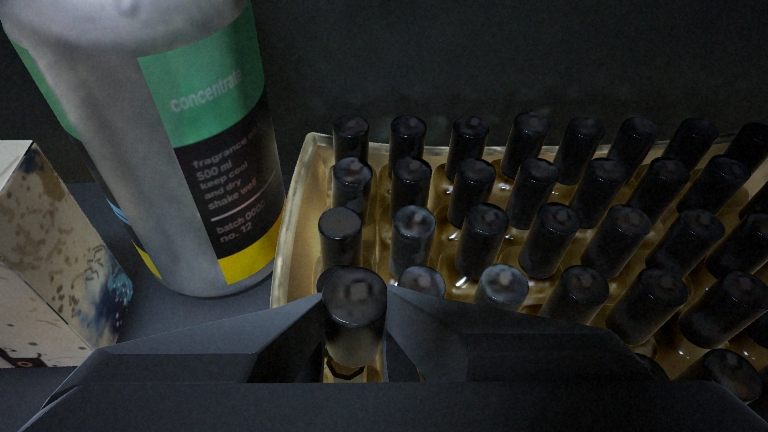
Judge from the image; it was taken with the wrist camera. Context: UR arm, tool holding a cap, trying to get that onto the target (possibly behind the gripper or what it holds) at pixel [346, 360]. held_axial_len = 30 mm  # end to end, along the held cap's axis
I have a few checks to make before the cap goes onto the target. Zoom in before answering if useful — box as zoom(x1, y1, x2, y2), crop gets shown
zoom(270, 252, 450, 432)
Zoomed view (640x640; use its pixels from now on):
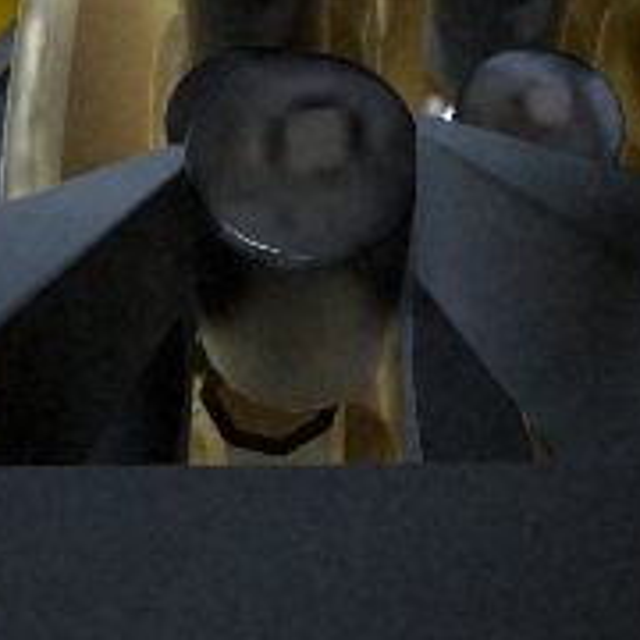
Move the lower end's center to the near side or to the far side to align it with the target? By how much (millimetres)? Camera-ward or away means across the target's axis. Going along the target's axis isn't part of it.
near side, 3 mm
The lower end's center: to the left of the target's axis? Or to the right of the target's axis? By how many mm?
right, 2 mm
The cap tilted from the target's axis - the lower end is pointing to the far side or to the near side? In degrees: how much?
far side, 5°
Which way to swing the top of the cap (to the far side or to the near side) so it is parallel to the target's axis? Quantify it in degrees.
far side, 5°
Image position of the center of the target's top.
[271, 385]
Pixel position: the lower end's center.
[298, 315]
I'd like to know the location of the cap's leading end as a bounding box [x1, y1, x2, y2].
[198, 222, 397, 415]
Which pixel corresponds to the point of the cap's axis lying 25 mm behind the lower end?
[303, 180]
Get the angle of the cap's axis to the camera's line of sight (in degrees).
21°
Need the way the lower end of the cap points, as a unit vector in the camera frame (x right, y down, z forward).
[-0.06, 0.58, 0.81]
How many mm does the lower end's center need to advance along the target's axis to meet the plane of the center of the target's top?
7 mm
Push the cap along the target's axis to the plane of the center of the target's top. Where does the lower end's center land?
[299, 351]
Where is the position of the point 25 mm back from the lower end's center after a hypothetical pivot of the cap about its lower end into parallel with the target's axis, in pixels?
[294, 151]
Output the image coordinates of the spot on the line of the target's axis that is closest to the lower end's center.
[269, 350]
